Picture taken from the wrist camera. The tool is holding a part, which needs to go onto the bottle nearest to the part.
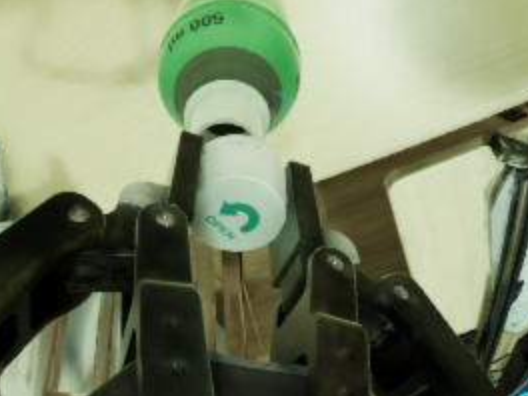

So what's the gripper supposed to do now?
Shift the part 4.1 mm left and 2.1 mm towards the camera. Then guide it straight on.

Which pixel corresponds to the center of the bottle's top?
[225, 150]

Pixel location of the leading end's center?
[236, 174]

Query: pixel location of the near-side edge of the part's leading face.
[238, 134]

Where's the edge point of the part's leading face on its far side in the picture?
[235, 209]

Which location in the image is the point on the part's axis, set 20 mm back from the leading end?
[236, 216]

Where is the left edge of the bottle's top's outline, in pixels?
[187, 149]

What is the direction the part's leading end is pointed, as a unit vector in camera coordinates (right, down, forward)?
[-0.04, -0.57, 0.82]

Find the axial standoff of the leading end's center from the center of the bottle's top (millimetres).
10.6 mm

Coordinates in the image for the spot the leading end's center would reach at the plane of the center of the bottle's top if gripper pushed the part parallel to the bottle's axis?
[237, 155]

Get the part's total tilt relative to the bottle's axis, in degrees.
0 degrees
